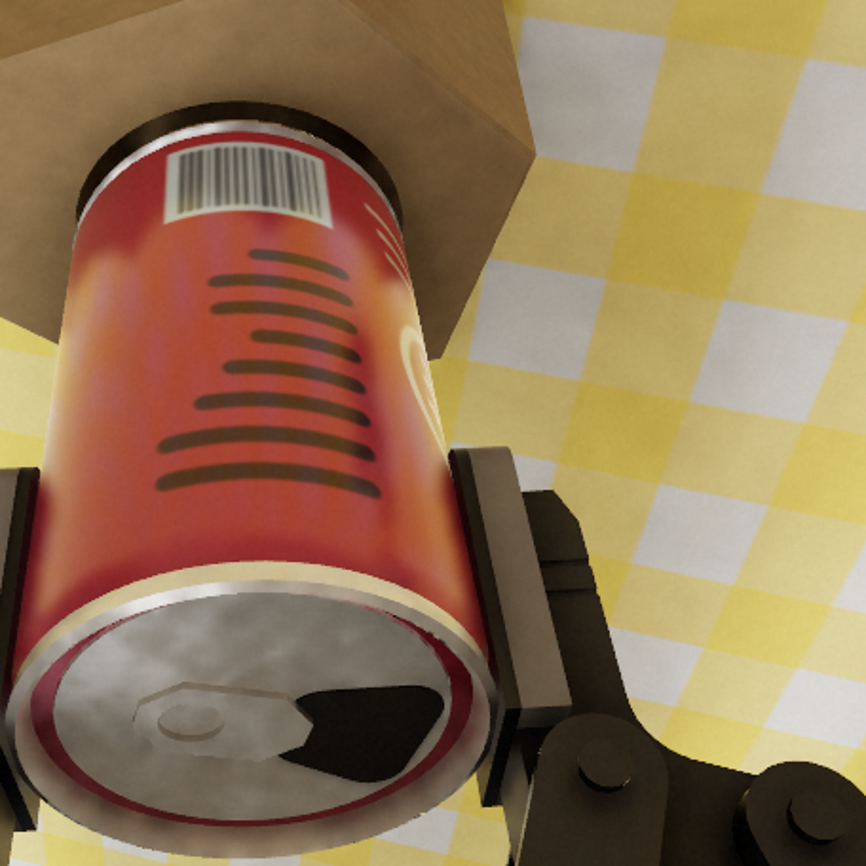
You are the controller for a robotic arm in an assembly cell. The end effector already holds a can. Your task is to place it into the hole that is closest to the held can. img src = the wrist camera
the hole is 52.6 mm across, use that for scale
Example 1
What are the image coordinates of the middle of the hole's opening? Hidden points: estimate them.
(240, 237)
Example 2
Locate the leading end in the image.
(239, 267)
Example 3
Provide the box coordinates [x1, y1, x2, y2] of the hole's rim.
[76, 100, 403, 345]
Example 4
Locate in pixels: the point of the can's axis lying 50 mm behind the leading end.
(247, 498)
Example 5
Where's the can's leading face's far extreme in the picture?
(241, 392)
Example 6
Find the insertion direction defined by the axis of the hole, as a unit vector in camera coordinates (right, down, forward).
[-0.04, -0.83, 0.56]
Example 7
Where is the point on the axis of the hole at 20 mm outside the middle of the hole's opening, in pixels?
(242, 330)
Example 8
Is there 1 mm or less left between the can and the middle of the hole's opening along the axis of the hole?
no
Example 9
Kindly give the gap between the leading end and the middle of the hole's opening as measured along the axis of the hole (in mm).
10 mm
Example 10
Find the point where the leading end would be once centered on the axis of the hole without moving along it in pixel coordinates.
(241, 283)
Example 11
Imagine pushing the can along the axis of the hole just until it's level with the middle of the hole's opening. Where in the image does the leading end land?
(239, 221)
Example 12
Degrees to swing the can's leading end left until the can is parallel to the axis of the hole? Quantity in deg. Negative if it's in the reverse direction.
-1
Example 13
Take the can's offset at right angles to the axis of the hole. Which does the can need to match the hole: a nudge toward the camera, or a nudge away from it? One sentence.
It needs a nudge away from the camera.
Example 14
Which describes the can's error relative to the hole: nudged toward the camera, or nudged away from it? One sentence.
It's nudged toward the camera.
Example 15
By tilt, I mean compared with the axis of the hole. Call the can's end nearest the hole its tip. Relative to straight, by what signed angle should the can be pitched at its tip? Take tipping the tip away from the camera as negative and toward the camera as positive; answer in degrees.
+11°
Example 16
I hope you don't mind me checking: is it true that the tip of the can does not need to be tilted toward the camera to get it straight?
No
